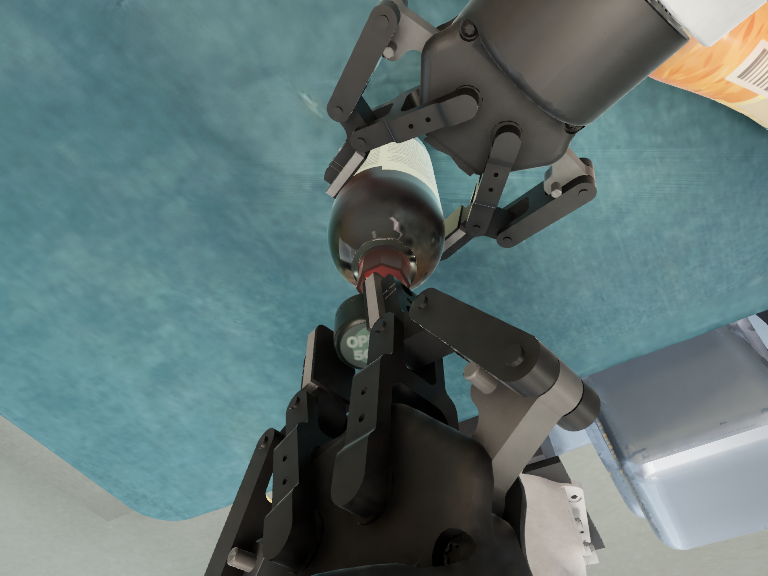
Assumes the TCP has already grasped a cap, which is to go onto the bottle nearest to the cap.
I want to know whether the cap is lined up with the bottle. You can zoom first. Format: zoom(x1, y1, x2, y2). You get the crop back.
zoom(280, 220, 440, 380)
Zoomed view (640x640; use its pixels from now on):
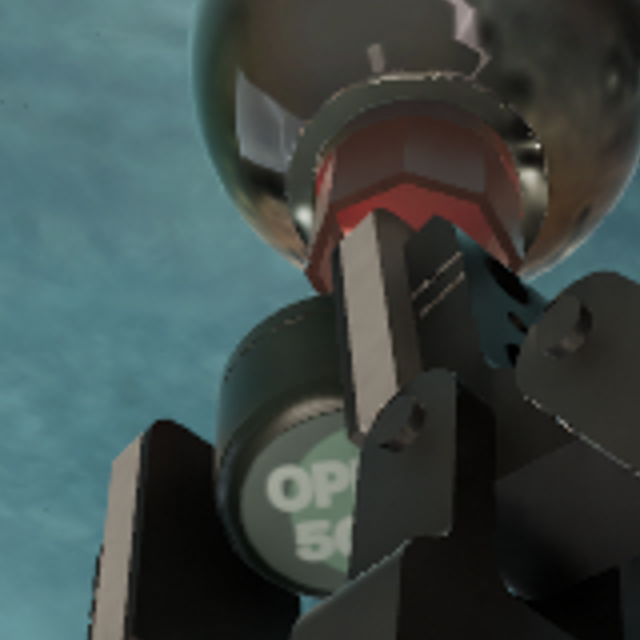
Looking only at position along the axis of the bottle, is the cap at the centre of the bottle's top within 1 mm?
No
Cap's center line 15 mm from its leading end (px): [355, 482]
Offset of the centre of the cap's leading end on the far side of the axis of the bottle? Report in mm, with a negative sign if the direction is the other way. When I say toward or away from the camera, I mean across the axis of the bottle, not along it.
13.5
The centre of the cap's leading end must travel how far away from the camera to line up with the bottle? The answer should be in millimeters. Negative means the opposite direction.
-13.5
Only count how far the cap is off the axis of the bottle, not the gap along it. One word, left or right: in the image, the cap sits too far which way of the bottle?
left
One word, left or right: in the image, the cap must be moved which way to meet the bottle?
right
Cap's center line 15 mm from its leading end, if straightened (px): [339, 483]
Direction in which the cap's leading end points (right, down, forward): [-0.08, -0.51, 0.86]
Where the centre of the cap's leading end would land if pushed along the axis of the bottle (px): [352, 361]
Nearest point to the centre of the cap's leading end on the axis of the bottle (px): [411, 305]
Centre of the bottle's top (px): [413, 268]
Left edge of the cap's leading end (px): [216, 398]
